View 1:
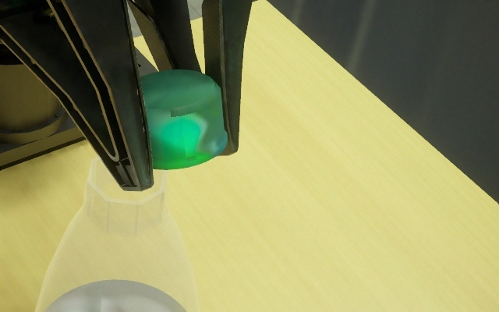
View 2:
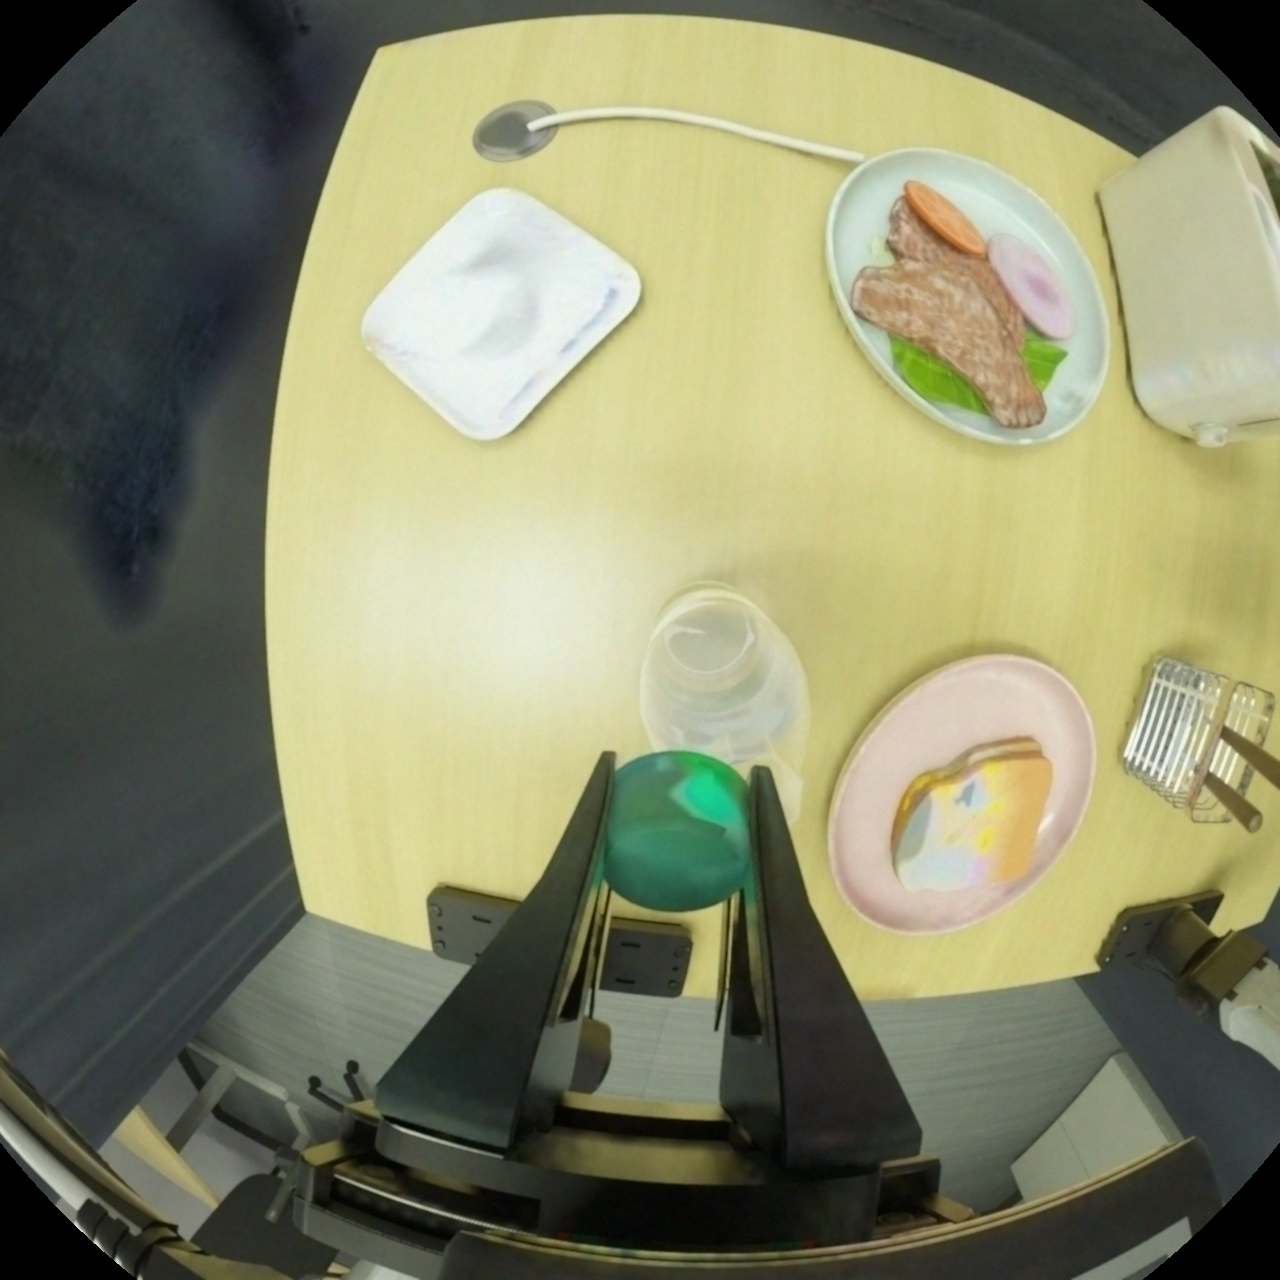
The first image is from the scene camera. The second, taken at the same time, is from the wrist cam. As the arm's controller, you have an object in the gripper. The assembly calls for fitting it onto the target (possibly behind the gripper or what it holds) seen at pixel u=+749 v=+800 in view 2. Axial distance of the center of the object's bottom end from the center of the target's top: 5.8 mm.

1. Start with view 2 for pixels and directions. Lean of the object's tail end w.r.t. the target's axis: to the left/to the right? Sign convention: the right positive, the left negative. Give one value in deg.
-4

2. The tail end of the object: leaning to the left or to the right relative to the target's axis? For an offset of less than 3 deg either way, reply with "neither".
Left

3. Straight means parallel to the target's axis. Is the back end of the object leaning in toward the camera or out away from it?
away

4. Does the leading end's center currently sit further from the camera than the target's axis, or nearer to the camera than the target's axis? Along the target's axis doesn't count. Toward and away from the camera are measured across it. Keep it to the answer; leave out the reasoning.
Nearer

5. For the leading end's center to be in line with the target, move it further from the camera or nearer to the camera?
Further
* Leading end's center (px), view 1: (175, 143)
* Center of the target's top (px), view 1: (128, 175)
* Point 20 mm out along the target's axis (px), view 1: (131, 126)
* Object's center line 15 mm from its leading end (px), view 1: (170, 99)
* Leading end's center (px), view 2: (677, 806)
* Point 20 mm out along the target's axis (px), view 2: (761, 847)
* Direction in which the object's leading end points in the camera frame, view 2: [0.08, -0.49, 0.87]
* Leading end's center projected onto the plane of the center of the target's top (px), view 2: (677, 794)
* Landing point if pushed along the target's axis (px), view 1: (174, 156)
